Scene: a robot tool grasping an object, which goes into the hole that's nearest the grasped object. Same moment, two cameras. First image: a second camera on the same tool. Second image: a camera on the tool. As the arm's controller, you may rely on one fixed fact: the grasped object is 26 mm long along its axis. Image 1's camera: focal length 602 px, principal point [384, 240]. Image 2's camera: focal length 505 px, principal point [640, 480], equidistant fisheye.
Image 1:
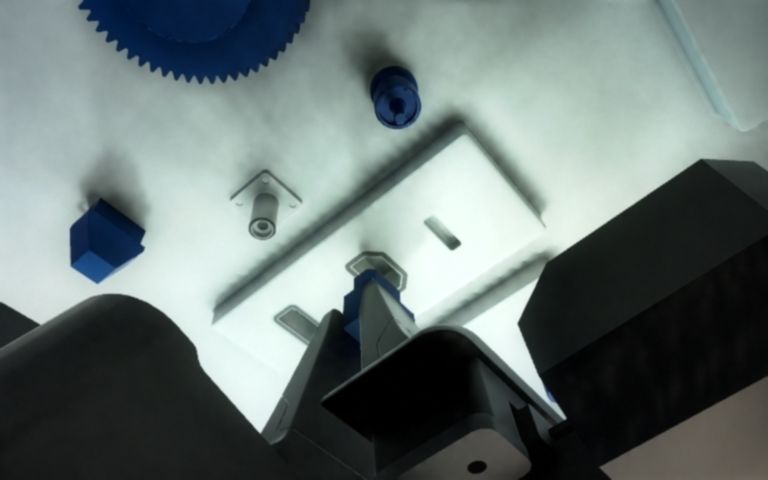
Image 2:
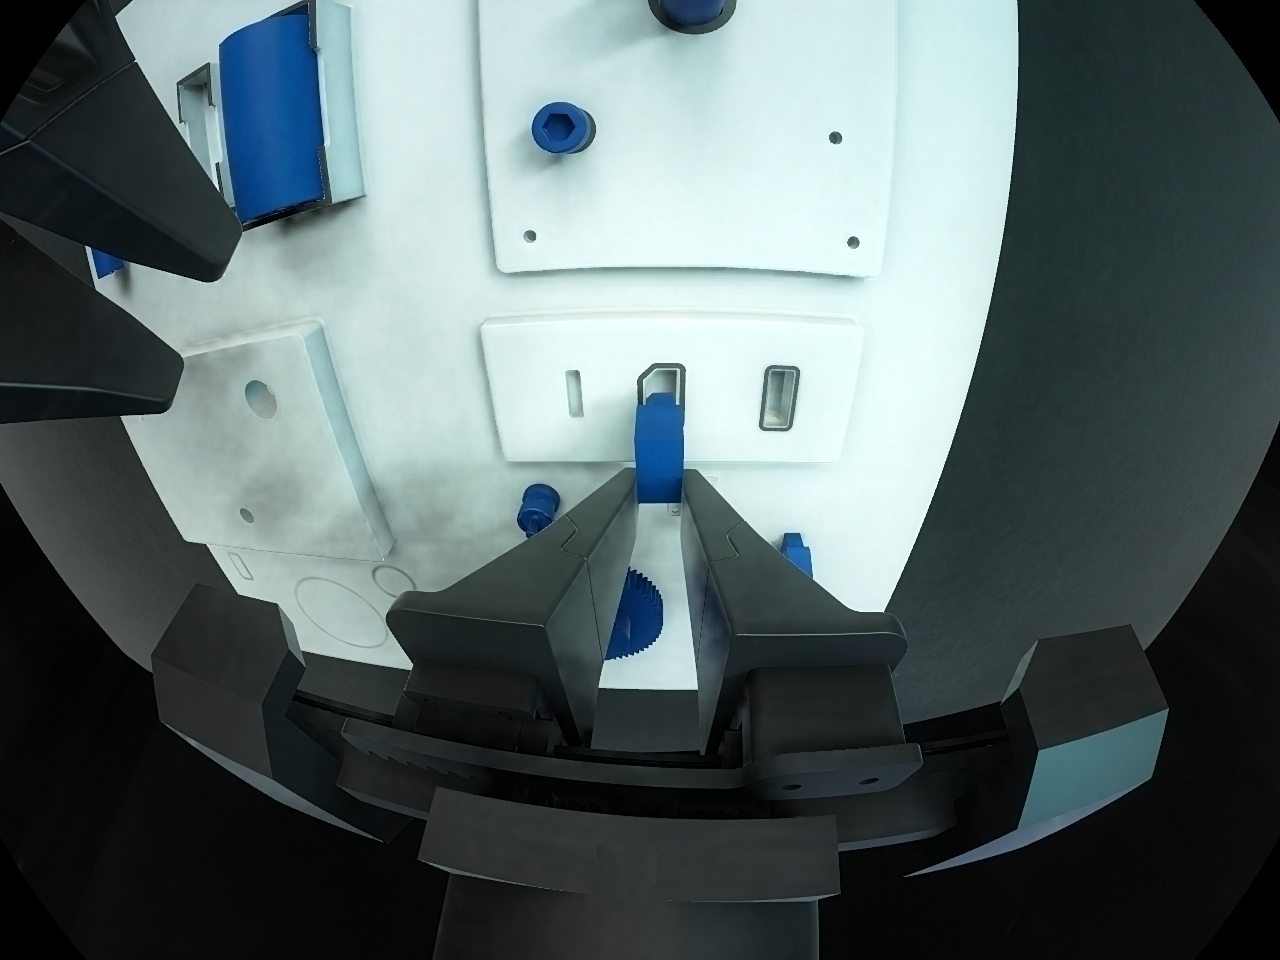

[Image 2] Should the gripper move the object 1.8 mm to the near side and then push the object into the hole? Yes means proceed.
No. Tilt the object's back end 4 degrees to the near side, pivoting on its leading end. Then make that move, and slide it straight in.
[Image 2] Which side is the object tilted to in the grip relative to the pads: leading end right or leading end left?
left
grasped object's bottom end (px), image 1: [378, 286]
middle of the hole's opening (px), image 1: [379, 274]
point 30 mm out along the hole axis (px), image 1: [386, 334]
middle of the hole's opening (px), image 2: [661, 397]
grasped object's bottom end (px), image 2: [660, 416]
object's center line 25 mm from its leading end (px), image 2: [659, 470]
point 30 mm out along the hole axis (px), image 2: [661, 450]
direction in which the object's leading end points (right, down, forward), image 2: [0.03, -0.65, 0.76]
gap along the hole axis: 8.8 mm
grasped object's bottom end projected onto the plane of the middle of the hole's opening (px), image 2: [660, 403]
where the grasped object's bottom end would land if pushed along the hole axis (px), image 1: [377, 270]
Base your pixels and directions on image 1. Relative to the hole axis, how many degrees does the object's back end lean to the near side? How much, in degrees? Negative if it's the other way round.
+4
